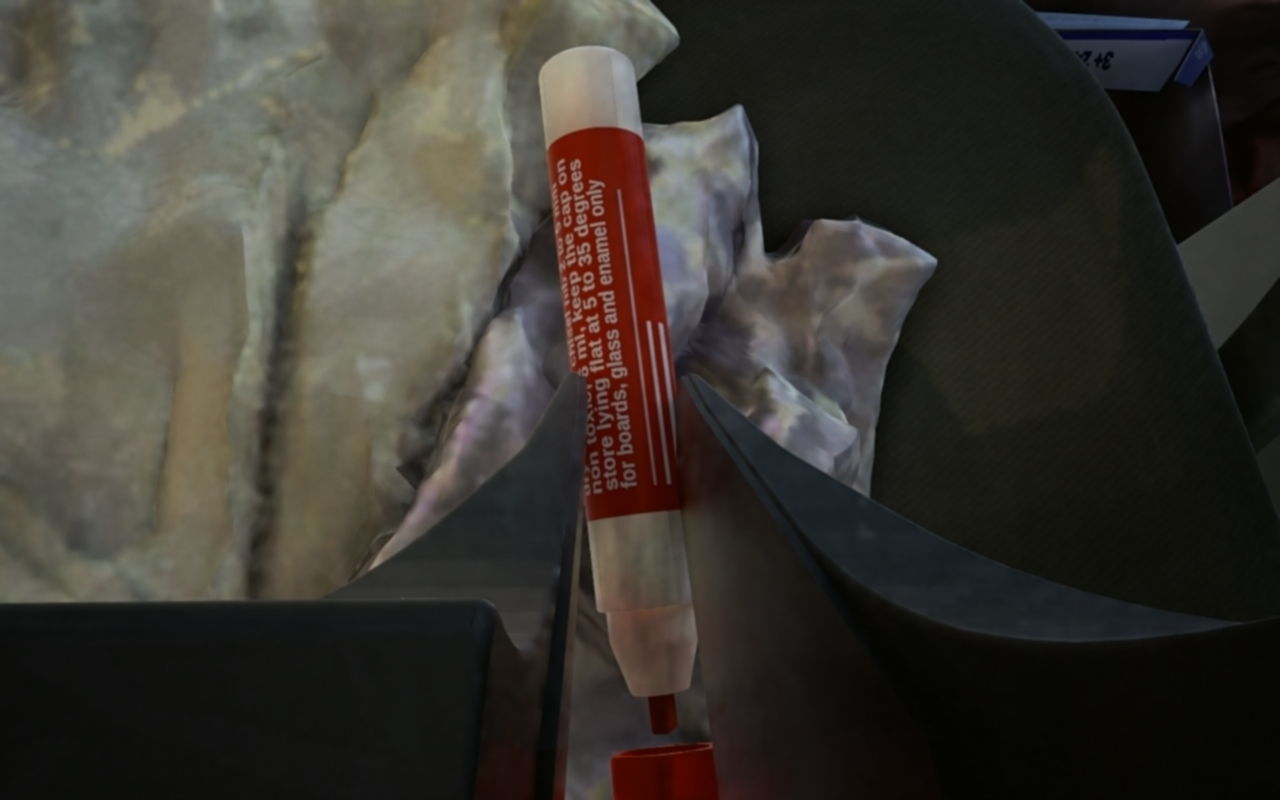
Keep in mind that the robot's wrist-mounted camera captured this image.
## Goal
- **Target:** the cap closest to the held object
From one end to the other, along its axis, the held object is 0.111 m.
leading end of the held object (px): x=665, y=731
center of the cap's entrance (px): x=665, y=750
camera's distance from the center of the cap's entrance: 14.5 cm
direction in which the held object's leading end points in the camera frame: [0.12, 0.98, -0.17]
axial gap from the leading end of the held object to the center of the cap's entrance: 0.003 m
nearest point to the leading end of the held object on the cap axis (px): x=663, y=731
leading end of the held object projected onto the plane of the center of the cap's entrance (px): x=667, y=750
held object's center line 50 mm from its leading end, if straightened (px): x=634, y=419
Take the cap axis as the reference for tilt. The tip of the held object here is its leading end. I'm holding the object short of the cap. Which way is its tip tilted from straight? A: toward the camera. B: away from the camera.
B
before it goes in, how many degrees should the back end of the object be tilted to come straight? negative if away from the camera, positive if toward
-7°
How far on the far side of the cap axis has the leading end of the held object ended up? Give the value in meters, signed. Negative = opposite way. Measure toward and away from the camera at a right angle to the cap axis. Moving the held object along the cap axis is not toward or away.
-0.002
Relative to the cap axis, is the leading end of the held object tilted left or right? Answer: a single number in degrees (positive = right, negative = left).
1
